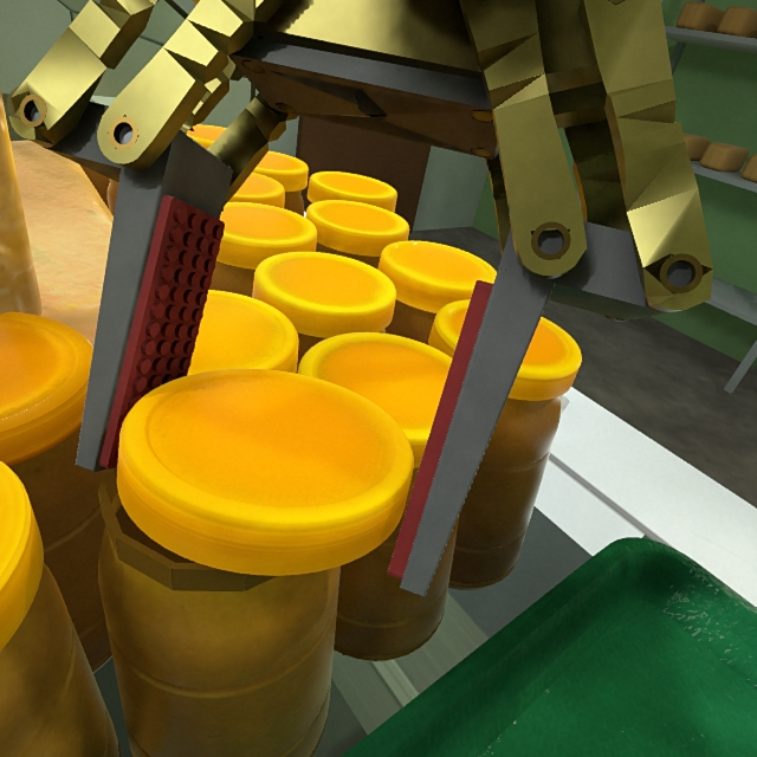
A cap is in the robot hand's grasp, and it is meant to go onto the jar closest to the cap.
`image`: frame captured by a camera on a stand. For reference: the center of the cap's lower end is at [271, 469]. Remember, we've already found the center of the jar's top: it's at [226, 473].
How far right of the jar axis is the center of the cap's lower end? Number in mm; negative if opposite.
9.6
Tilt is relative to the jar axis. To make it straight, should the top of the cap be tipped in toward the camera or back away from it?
It should be tipped 9 degrees in toward the camera.
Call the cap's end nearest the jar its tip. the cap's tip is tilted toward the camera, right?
yes
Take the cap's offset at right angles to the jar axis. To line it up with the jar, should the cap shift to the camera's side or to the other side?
the other side
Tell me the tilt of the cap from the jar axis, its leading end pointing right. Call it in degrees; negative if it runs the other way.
-3
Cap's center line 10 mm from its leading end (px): [277, 429]
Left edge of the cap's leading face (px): [121, 459]
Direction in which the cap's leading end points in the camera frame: [-0.21, 0.89, 0.40]
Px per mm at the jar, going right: 4.5
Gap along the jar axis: 9.6 mm
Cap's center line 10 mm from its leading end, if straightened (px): [274, 433]
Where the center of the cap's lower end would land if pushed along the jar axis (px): [268, 500]
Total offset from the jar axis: 12.5 mm
